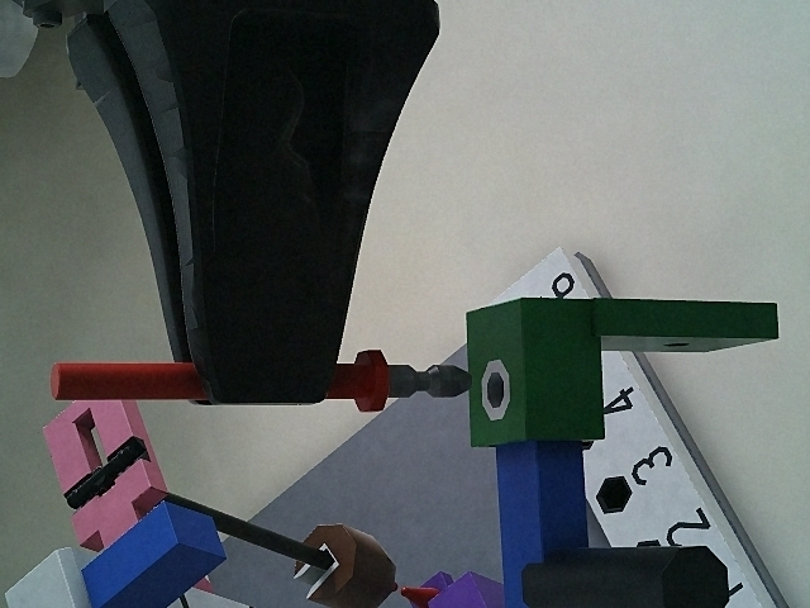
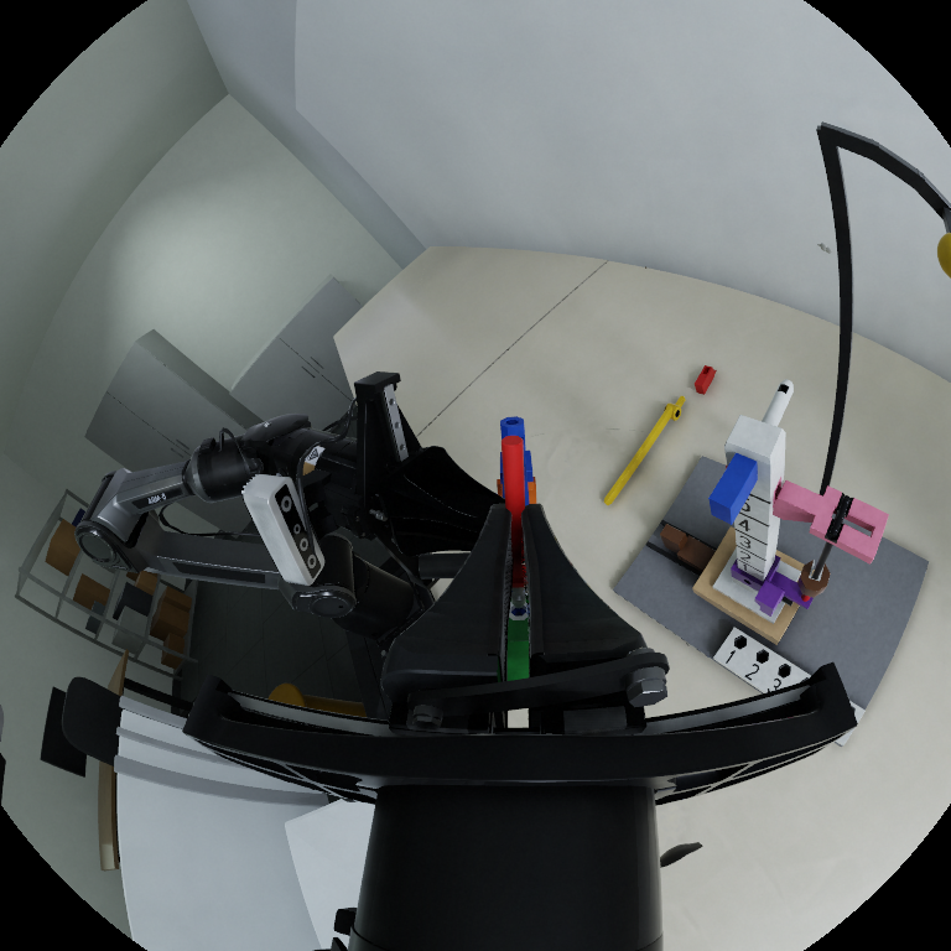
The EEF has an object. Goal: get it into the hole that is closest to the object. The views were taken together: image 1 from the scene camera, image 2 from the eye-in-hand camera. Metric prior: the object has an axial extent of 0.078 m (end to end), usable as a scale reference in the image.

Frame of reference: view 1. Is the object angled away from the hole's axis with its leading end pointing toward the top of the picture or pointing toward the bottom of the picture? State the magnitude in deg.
1° up

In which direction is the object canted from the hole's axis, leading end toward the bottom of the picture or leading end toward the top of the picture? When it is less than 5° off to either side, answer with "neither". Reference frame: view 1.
neither
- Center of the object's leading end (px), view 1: [469, 381]
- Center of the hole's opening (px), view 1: [495, 389]
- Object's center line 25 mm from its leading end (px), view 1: [344, 381]
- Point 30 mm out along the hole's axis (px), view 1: [347, 388]
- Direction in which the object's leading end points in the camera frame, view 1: [0.91, 0.02, 0.41]
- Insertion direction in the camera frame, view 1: [0.91, 0.03, 0.42]
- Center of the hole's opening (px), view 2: [518, 609]
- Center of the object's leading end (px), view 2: [518, 605]
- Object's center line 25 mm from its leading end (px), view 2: [517, 565]
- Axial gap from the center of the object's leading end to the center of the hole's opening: 5.2 mm
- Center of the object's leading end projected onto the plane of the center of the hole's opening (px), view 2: [519, 612]
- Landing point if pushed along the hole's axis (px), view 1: [495, 381]
